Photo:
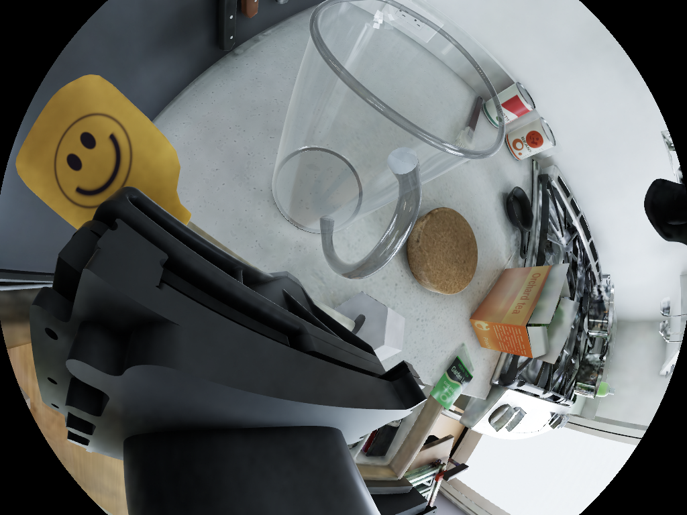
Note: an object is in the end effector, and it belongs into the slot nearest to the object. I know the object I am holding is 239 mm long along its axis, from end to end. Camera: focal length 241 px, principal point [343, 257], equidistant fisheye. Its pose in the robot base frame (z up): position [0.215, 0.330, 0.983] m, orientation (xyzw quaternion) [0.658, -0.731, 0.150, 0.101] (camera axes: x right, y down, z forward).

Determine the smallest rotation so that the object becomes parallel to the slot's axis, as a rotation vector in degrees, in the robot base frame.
[-2, -1, 3]
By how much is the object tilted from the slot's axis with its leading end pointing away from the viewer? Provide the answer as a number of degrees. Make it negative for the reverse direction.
1.4
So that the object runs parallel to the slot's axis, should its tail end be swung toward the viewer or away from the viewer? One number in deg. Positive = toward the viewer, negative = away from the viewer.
-1.4
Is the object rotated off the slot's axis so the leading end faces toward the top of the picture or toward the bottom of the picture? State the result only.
down
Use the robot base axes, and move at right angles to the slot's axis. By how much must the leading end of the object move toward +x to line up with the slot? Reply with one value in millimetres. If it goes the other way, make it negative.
6.3
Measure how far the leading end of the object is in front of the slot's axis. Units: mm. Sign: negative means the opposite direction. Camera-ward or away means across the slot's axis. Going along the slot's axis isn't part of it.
1.4
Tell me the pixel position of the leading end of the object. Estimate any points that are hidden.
[349, 330]
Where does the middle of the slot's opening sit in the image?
[356, 325]
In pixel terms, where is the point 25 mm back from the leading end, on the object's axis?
[333, 322]
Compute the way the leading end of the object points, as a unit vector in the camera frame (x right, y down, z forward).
[0.50, 0.49, 0.71]
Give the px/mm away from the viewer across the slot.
1.0
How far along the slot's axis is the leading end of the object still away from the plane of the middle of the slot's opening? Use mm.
9.7 mm
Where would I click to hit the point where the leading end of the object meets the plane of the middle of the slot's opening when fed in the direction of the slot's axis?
[355, 333]
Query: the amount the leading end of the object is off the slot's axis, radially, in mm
7.1
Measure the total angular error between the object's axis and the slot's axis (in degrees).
3.9
